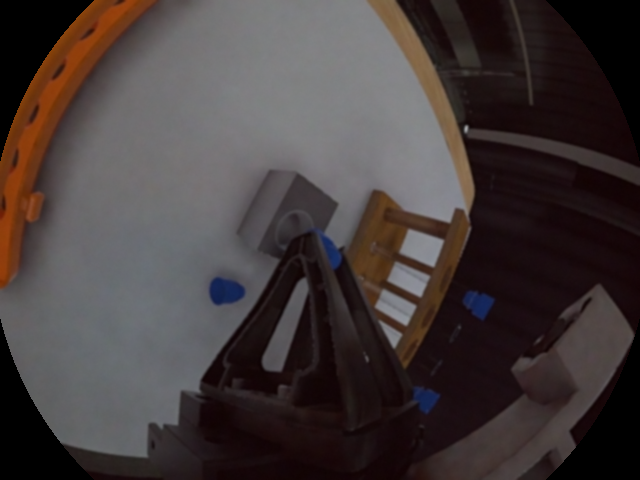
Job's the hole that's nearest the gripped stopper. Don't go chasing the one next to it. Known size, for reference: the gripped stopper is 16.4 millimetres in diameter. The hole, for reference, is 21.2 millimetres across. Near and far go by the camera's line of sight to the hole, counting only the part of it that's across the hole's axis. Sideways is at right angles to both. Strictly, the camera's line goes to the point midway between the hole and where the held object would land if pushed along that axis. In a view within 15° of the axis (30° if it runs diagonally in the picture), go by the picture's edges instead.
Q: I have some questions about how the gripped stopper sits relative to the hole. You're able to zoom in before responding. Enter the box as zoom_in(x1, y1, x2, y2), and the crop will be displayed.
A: zoom_in(270, 180, 370, 280)
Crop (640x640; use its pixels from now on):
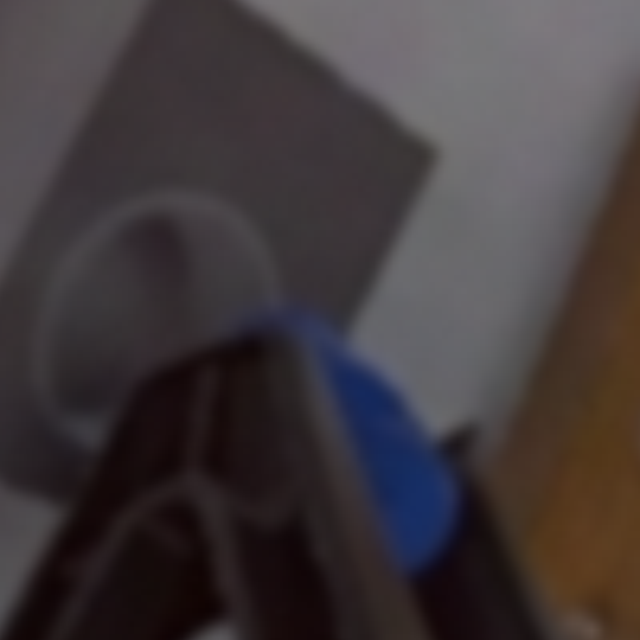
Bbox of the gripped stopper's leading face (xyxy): [169, 309, 350, 501]
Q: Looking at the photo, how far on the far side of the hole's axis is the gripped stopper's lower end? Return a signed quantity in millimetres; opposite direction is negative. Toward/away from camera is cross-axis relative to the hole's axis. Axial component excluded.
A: 6
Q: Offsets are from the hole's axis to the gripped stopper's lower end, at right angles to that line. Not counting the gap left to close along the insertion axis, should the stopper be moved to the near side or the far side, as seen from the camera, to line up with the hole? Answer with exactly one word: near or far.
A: near
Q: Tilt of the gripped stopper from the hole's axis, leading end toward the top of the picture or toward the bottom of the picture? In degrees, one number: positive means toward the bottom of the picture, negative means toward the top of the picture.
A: -8
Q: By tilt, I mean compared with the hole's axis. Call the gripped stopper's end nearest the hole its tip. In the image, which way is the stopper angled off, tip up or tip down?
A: Tip up
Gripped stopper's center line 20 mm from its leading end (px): (412, 529)
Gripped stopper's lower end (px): (263, 408)
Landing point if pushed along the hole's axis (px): (203, 378)
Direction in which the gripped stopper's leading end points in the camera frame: [-0.54, -0.40, 0.74]
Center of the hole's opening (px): (162, 336)
